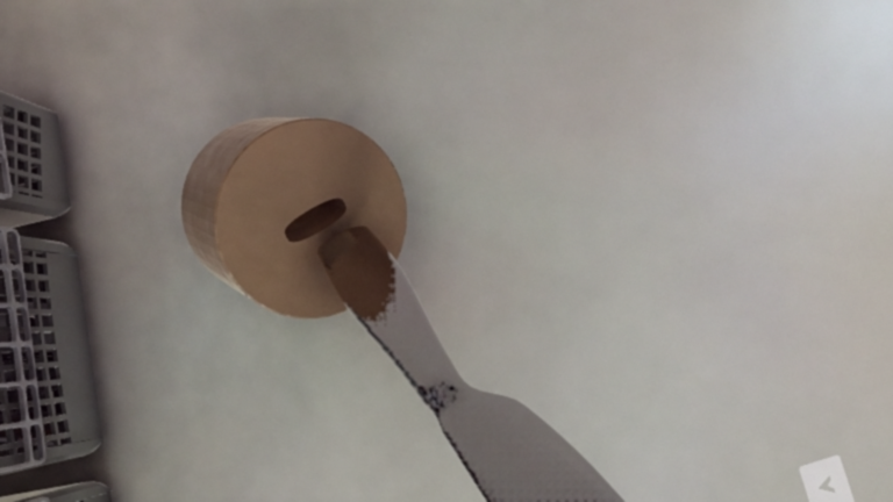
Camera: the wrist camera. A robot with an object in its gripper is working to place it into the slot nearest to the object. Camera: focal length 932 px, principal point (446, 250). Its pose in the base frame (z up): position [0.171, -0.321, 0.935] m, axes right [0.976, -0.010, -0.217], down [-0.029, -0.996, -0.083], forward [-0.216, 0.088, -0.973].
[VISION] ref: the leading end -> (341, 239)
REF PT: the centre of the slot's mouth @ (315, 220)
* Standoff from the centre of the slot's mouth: 3.5 mm
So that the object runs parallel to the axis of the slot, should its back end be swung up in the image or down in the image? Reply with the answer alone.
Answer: Up
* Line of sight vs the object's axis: 21 deg
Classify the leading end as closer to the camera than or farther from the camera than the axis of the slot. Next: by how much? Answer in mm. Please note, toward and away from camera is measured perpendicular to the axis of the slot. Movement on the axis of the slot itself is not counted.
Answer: Farther, 9.0 mm
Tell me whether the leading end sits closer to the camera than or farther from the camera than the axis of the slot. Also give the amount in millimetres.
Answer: Farther, 9.0 mm
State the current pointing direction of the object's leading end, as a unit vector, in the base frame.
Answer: [-0.49, 0.39, -0.78]
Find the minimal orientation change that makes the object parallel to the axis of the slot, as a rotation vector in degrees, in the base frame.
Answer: [-7, 7, 8]
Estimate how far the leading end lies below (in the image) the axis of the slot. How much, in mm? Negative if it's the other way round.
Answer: 3.4
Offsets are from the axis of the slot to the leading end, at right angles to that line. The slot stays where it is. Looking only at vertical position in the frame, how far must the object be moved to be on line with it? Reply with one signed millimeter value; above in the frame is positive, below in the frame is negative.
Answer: +3.4 mm
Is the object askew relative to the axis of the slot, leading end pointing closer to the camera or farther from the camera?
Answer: Farther
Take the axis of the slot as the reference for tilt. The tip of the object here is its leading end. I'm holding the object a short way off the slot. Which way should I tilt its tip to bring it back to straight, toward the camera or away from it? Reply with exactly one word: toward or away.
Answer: toward
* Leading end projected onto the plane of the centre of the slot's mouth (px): (337, 238)
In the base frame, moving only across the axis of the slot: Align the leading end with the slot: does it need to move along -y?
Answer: No
